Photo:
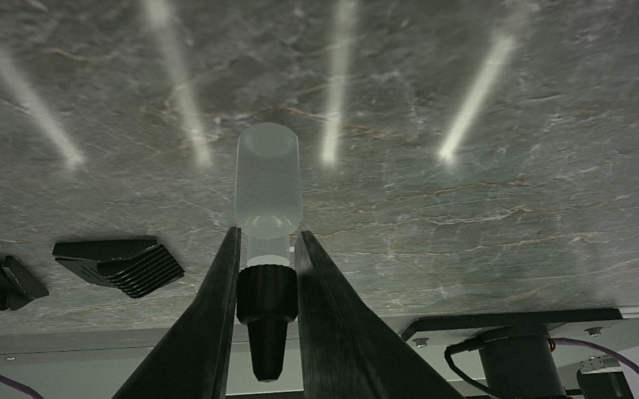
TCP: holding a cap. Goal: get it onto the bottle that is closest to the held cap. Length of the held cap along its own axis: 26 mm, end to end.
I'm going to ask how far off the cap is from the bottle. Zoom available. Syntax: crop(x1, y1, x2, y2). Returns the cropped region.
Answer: crop(160, 199, 360, 399)
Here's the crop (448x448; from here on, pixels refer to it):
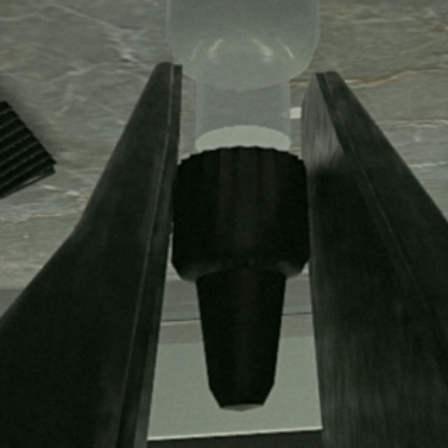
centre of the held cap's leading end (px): (241, 168)
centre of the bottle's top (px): (243, 144)
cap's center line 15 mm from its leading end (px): (241, 301)
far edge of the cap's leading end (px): (241, 189)
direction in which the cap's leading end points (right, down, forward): [-0.07, -0.87, 0.49]
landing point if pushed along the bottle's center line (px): (241, 134)
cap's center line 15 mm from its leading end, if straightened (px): (240, 300)
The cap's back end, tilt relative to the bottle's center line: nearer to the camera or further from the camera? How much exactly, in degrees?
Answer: 1° further
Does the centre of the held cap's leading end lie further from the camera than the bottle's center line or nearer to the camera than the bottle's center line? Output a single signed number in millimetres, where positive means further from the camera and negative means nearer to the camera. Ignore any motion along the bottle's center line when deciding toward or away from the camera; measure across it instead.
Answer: -3
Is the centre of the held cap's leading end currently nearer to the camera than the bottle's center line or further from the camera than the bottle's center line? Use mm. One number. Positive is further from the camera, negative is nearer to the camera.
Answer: -3
